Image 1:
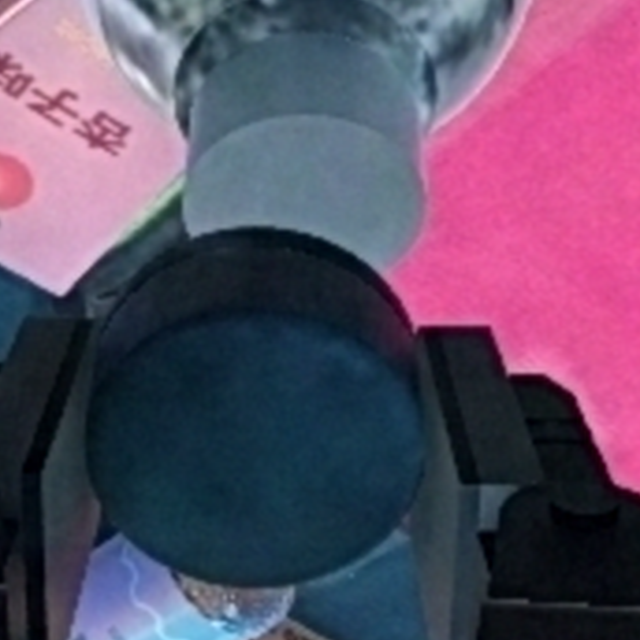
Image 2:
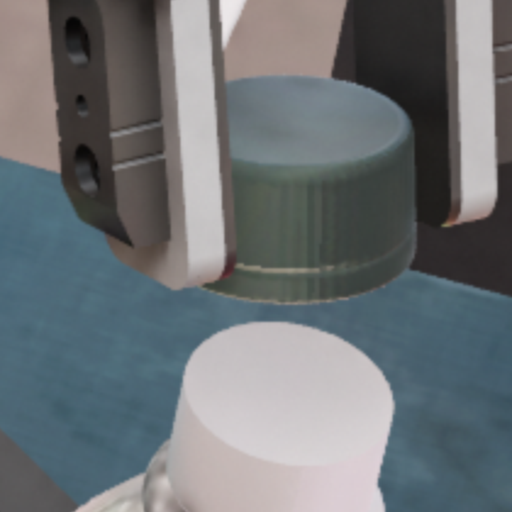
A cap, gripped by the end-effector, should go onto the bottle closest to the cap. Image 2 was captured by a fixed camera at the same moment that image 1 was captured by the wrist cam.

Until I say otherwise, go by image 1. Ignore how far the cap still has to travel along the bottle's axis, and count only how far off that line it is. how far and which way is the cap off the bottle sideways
5 mm left
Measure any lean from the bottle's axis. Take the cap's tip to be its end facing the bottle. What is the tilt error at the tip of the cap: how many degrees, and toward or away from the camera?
17° away from the camera
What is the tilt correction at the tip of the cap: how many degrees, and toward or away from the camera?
17° toward the camera
